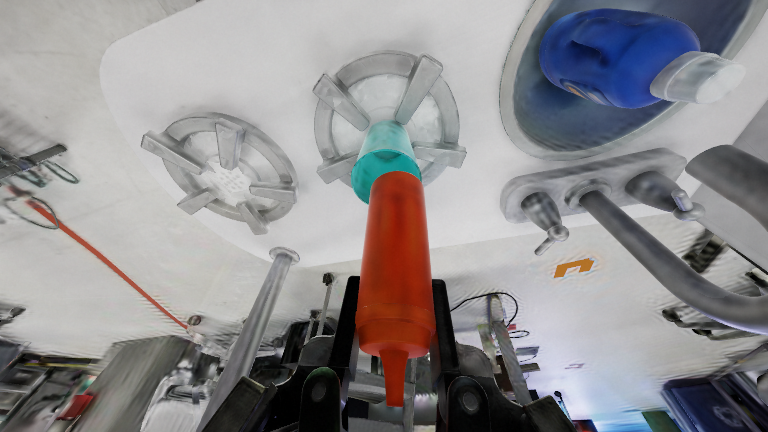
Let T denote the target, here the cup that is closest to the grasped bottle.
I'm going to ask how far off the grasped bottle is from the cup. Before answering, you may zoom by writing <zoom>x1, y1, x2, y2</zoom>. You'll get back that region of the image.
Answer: <zoom>210, 12, 630, 432</zoom>
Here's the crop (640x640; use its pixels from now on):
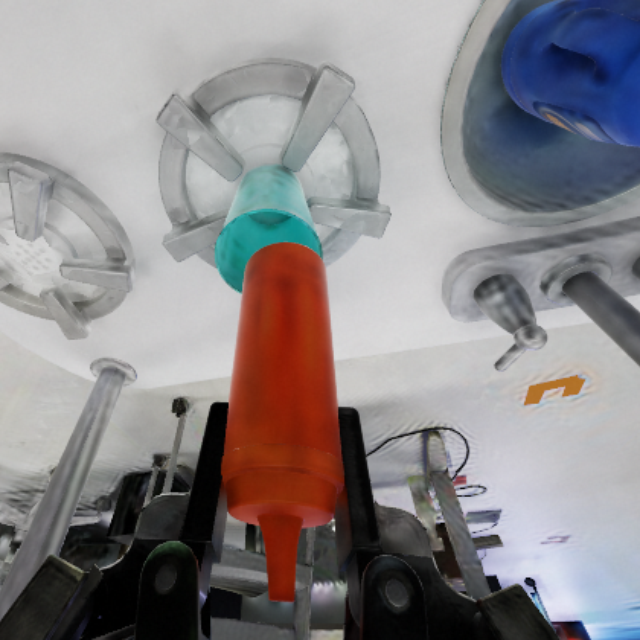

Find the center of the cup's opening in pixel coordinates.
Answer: [268, 259]

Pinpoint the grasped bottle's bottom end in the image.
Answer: [285, 274]

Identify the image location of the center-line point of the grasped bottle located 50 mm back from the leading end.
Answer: [283, 369]

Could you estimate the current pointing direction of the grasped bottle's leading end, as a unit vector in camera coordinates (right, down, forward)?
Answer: [0.05, -0.72, 0.69]

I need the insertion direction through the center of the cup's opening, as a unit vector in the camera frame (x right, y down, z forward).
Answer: [0.03, -0.67, 0.74]

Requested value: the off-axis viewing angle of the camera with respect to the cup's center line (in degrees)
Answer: 34 degrees

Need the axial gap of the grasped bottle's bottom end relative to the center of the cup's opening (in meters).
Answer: 0.007 m

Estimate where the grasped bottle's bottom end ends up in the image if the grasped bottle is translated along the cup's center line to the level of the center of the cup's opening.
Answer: [285, 265]

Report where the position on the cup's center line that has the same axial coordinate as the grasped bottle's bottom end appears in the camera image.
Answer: [267, 268]

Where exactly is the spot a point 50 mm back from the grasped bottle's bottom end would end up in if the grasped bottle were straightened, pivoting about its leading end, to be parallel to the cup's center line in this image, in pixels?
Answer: [287, 363]

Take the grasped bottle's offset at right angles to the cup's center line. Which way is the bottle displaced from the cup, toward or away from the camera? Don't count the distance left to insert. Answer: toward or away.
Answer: away

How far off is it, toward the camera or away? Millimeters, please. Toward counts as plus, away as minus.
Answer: -3 mm

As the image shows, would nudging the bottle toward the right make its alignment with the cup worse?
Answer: Yes

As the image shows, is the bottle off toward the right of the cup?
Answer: Yes

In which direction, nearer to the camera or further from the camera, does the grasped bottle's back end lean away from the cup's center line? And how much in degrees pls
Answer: further, 4 degrees

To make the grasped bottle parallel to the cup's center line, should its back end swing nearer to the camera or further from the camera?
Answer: nearer
